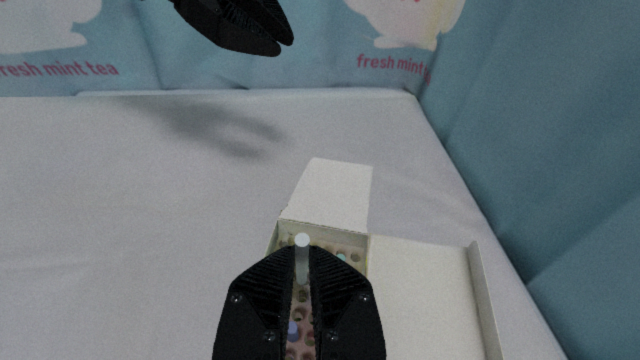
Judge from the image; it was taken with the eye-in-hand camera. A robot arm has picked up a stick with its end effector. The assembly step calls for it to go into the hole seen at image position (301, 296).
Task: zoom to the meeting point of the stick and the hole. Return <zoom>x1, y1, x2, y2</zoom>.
<zoom>250, 220, 350, 320</zoom>
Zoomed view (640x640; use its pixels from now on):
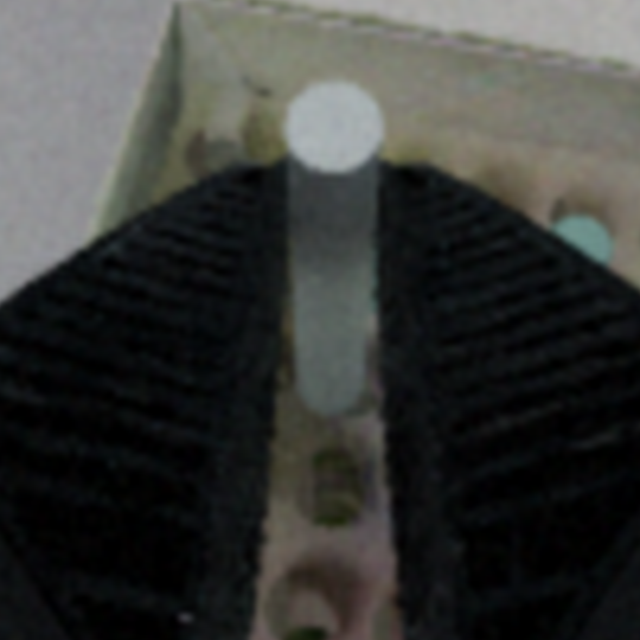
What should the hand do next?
Tilt the stick's upper end 6.5° further from the camera, pivoting on its leading end. Shift the stick 0.5 mm to the left and 9.6 mm nearer to the camera. Then guide it straight in.
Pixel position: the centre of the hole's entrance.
(329, 490)
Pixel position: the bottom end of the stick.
(330, 382)
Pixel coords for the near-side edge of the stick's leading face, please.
(331, 416)
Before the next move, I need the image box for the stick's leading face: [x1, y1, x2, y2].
[297, 349, 363, 416]
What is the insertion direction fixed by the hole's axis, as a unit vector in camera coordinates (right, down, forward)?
[-0.03, 0.68, 0.73]
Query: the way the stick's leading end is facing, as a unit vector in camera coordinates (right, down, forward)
[-0.06, 0.60, 0.80]
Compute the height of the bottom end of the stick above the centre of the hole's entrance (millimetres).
7.9 mm
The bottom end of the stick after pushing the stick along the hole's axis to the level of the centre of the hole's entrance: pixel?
(331, 410)
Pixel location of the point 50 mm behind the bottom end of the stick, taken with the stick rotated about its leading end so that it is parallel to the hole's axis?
(323, 164)
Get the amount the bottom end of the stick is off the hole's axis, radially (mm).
9.7 mm
